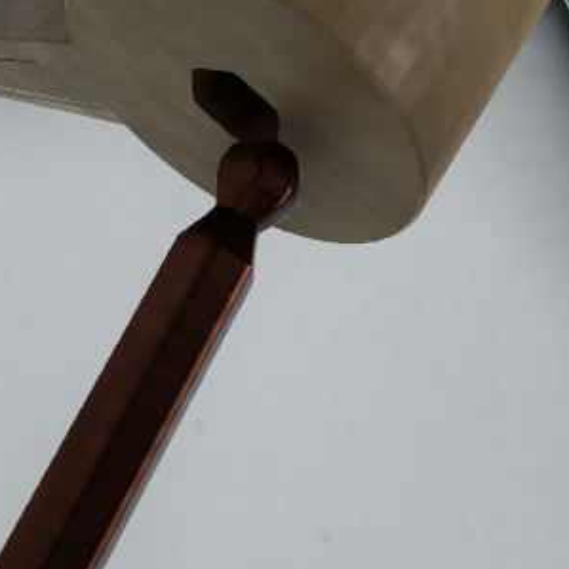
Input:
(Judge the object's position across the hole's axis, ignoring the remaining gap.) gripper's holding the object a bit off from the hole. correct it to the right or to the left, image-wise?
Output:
to the left
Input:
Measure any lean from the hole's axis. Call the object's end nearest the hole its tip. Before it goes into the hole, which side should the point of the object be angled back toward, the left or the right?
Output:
It should be angled back toward the right.
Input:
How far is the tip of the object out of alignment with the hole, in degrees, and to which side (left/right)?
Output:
6 degrees, left
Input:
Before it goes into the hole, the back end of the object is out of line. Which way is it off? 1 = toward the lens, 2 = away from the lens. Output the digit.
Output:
2
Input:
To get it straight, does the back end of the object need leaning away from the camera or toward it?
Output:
Toward the camera
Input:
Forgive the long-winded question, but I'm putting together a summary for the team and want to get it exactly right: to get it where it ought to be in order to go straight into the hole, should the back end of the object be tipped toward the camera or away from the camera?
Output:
Toward
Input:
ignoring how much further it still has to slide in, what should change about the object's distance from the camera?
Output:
make it farther
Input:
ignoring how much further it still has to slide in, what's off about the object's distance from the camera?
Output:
it's too close
